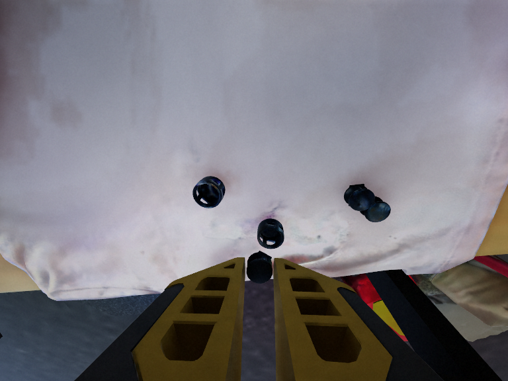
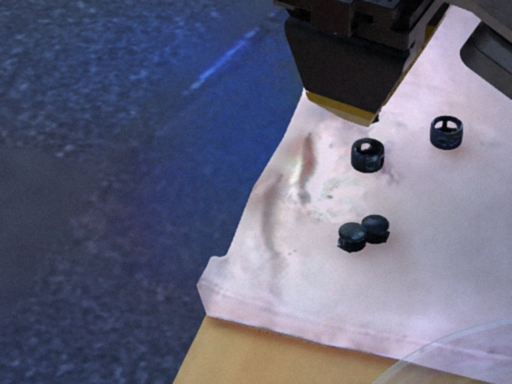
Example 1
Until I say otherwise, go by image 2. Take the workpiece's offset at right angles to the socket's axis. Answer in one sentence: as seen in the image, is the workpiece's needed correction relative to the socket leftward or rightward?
Its needed correction is rightward.
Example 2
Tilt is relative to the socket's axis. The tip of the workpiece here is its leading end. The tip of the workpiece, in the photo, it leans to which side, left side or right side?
left
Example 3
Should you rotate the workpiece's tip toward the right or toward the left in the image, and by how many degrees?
Toward the right, 11°
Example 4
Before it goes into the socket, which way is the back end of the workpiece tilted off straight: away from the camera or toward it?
The back end is tilted 7° toward the camera.
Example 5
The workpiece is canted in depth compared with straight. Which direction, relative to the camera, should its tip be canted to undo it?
Toward the camera
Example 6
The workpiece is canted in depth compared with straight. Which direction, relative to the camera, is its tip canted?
Away from the camera
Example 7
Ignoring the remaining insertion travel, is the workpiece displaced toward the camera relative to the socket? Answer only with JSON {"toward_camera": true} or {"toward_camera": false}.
{"toward_camera": false}
